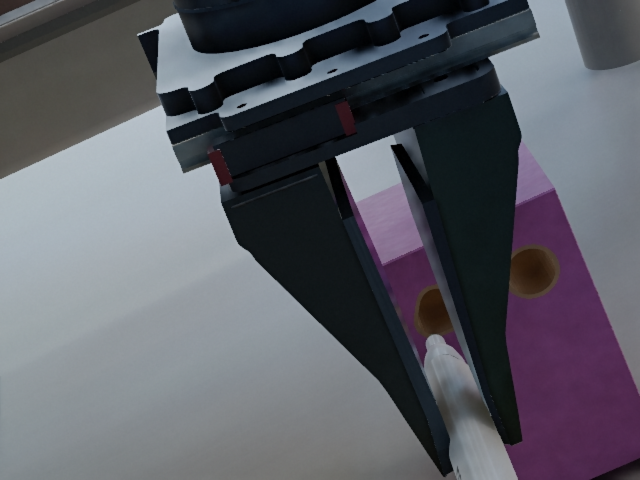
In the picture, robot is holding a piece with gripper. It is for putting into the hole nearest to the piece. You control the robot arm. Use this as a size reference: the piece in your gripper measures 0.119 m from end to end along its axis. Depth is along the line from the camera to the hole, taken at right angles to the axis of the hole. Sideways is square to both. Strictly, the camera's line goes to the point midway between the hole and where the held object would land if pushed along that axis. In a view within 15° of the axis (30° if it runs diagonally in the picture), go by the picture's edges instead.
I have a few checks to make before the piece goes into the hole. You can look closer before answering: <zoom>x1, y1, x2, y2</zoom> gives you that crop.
<zoom>340, 260, 510, 430</zoom>
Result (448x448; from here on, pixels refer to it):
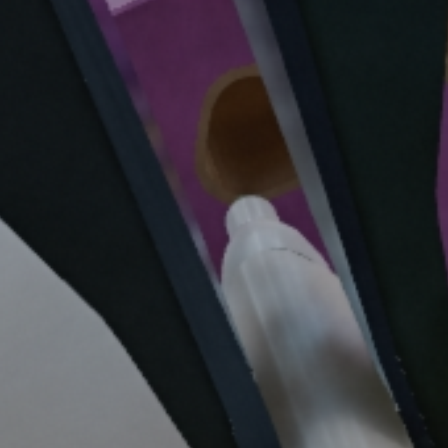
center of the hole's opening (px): (263, 136)
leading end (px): (243, 199)
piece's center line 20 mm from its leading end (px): (275, 284)
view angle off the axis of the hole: 24.8 degrees
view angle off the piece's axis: 25.3 degrees
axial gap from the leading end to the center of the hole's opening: 13.7 mm
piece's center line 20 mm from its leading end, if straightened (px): (275, 285)
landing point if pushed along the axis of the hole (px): (223, 144)
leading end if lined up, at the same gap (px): (284, 191)
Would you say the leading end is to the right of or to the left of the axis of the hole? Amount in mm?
4.1 mm left
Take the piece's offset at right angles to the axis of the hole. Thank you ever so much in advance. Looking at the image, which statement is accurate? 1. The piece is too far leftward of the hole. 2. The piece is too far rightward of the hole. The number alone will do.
1
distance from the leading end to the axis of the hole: 4.2 mm
